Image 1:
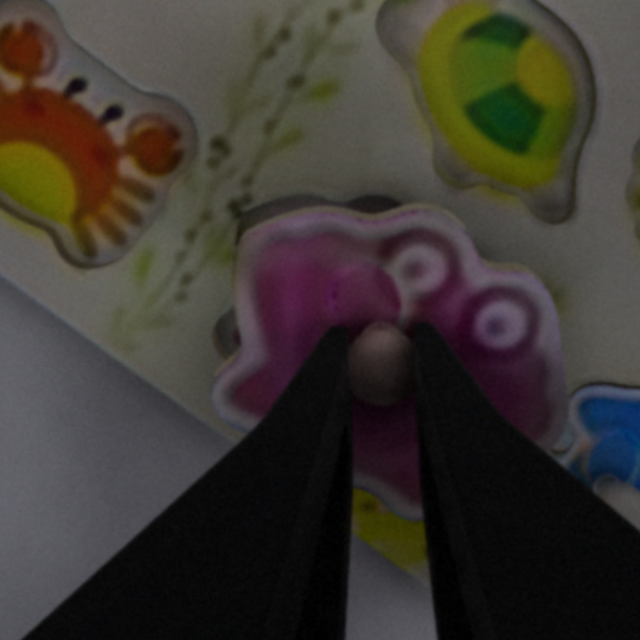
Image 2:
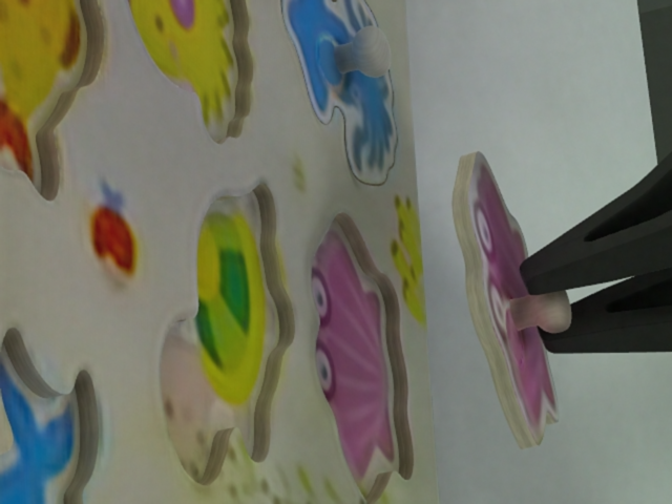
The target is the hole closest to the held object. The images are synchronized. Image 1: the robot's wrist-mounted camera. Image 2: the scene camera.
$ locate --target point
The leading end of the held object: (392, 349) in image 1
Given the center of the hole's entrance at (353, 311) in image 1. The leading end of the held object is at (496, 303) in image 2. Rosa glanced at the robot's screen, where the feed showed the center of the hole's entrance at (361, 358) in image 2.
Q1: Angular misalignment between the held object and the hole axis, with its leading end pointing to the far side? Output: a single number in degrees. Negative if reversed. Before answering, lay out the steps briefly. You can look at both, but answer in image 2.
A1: If it were straight, the held object would be seen about 73° from end-on
It's seen about 78° from end-on
Its rear end leans 78 - 73 = 5° to the far side, so its leading end points to the near side
Final answer: -5

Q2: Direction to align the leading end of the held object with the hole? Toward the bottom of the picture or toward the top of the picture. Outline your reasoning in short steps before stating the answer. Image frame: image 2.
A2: Leading end at (496, 303), hole at (361, 358)
Gap along the axis ≈ 35.9 mm
Pushed straight in, it lands at (343, 335)
Its miss has a component of 25.9 px toward the top of the picture
Scale that way ≈ 4.51 px/mm
Offset = 25.9 / 4.51 = 5.7 mm
Final answer: down

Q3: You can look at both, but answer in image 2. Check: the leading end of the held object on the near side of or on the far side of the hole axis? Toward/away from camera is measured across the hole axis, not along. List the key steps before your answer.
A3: Image 2: leading end at (496, 303), hole at (361, 358)
Image 1: leading end at (392, 349), hole at (353, 311)
Let g be the gap along the axis, d the offset away from image 2's camera, and s the offset downward in image 2
s ≈ -5.7 mm
In image 2 it looks 30.8 mm out along the axis: 0.94 g + 0.35 d = 30.8
In image 1 it looks 6.0 mm out along the axis: 0.34 g + 0.92 d - 0.21 s = 6.0
Solving: g = 35.7 mm, d = -8.0 mm
Final answer: near side
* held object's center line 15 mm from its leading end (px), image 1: (397, 397)
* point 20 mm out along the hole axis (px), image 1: (350, 346)
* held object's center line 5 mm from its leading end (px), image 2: (519, 298)
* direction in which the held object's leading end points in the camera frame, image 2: [-0.93, 0.25, 0.27]
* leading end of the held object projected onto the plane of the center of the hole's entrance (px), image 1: (388, 286)

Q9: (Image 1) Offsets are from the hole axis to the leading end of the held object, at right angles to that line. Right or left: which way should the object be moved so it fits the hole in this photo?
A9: left

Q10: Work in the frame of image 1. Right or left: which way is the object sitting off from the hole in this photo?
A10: right
